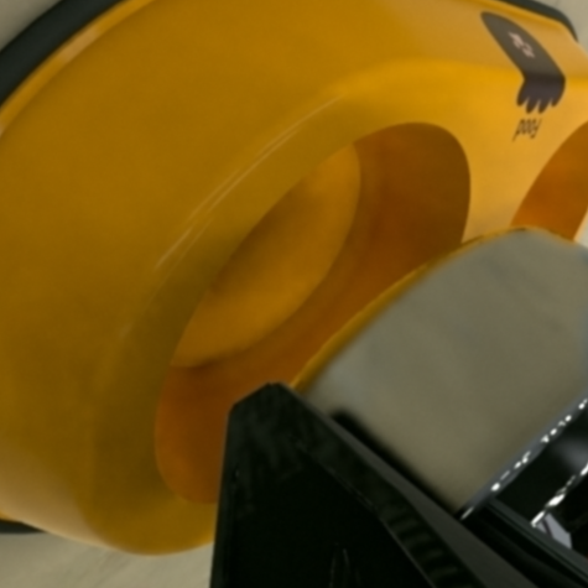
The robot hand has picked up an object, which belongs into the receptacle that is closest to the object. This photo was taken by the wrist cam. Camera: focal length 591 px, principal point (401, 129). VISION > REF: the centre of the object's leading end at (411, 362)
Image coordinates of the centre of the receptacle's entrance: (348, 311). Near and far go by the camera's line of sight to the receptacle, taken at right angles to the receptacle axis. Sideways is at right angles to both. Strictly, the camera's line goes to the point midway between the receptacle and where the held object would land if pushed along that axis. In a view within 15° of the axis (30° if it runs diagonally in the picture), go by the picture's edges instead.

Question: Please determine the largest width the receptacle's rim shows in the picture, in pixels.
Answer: 451
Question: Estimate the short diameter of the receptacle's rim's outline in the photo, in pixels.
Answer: 199
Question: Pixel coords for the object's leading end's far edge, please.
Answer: (449, 392)
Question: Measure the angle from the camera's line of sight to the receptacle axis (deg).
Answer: 64
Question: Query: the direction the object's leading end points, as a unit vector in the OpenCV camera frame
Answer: [-0.59, -0.57, 0.57]
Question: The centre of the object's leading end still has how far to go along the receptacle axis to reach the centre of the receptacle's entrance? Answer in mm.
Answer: 29.3 mm
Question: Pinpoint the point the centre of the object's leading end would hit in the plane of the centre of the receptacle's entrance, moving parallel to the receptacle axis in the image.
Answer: (335, 301)
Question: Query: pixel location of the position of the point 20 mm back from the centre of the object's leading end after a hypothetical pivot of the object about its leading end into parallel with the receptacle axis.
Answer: (473, 410)
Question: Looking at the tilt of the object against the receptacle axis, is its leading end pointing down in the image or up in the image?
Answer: Up
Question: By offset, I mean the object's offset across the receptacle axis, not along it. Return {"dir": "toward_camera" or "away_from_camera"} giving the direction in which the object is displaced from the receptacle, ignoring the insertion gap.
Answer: {"dir": "toward_camera"}
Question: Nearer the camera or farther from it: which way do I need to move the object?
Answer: Farther from it.
